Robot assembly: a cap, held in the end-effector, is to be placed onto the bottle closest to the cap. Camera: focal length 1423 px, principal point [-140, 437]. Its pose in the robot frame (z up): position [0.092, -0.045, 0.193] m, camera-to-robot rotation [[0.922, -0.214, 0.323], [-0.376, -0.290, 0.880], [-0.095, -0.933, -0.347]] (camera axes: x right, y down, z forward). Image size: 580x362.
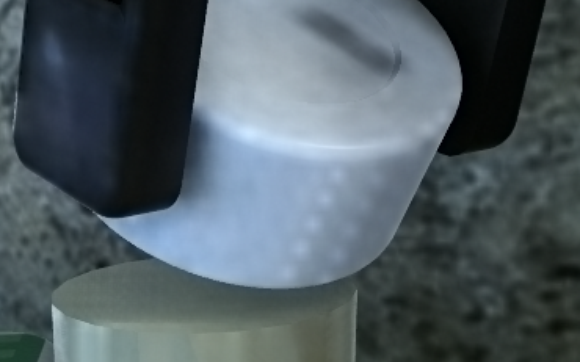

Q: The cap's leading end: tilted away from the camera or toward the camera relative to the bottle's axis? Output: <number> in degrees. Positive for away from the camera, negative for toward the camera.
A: +29
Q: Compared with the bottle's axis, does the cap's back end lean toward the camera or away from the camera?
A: Toward
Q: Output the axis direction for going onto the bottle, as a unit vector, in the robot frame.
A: [0.00, 0.00, -1.00]
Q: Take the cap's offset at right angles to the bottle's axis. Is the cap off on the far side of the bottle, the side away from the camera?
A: Yes
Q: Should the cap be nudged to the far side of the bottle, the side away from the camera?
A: No
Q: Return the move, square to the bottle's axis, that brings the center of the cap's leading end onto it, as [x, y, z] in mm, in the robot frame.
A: [-4.1, -0.1, 0.0]
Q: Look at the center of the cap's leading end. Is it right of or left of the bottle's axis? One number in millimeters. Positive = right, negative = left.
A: +3.3
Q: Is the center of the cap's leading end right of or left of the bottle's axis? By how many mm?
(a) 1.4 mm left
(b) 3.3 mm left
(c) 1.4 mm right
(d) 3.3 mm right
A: d
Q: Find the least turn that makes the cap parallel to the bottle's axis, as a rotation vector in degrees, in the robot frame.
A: [-34, 0, 0]
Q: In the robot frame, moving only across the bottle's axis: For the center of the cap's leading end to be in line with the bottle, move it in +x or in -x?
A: -x
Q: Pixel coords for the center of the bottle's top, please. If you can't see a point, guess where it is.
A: [199, 290]
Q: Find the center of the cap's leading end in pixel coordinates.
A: [226, 162]
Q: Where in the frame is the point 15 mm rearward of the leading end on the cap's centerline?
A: [272, 57]
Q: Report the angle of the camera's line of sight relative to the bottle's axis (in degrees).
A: 75 degrees
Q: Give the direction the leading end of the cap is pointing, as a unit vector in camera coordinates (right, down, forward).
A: [-0.13, 0.61, 0.78]
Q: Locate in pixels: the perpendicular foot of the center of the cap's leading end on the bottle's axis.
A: [197, 168]
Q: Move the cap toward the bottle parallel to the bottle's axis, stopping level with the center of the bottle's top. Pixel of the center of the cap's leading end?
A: [227, 284]
